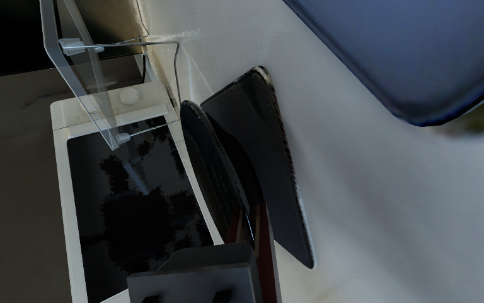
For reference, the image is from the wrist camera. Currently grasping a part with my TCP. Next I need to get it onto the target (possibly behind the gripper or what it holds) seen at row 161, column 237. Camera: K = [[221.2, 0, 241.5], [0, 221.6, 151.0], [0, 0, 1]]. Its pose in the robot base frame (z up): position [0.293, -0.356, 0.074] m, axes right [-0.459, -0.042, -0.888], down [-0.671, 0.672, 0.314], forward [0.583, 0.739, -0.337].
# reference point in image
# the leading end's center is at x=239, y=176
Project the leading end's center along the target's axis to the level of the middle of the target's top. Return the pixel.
x=251, y=172
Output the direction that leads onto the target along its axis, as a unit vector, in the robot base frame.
[0.00, 0.00, -1.00]
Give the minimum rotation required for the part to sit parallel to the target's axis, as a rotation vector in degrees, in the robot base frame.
[0, 1, 0]
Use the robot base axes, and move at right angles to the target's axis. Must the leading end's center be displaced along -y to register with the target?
No
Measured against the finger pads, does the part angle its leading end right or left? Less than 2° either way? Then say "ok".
Right
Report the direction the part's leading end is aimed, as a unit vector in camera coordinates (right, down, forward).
[0.88, -0.33, 0.34]
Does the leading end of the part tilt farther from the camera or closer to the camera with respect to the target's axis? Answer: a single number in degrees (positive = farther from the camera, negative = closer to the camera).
0
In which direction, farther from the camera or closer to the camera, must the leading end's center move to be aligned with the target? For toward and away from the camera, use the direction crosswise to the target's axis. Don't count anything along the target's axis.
Farther
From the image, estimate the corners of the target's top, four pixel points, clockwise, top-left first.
x=198, y=104, x=262, y=59, x=316, y=277, x=227, y=201
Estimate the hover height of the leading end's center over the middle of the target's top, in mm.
12.1 mm
